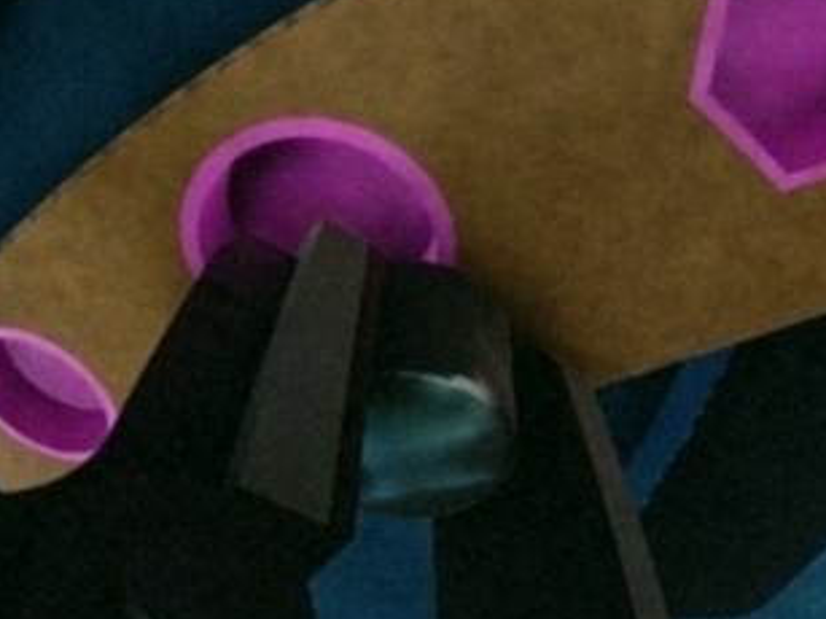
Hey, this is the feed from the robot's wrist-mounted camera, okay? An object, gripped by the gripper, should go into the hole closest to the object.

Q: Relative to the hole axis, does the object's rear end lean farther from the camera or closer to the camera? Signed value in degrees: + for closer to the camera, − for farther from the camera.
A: 1
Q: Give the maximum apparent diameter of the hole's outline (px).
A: 243 px
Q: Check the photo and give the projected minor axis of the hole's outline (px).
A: 202 px
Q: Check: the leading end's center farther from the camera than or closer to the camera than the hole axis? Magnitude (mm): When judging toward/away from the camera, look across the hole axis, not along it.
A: farther, 8 mm
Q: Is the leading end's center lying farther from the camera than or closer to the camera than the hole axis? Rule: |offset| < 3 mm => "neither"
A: farther
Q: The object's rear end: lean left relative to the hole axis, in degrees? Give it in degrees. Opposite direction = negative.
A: 0
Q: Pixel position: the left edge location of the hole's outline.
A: (197, 228)
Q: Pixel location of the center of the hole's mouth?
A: (313, 251)
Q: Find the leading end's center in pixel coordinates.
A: (412, 339)
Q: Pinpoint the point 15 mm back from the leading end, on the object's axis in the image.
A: (403, 435)
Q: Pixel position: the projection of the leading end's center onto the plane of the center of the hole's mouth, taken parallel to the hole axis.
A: (414, 327)
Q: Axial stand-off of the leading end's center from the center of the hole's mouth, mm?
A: 2 mm
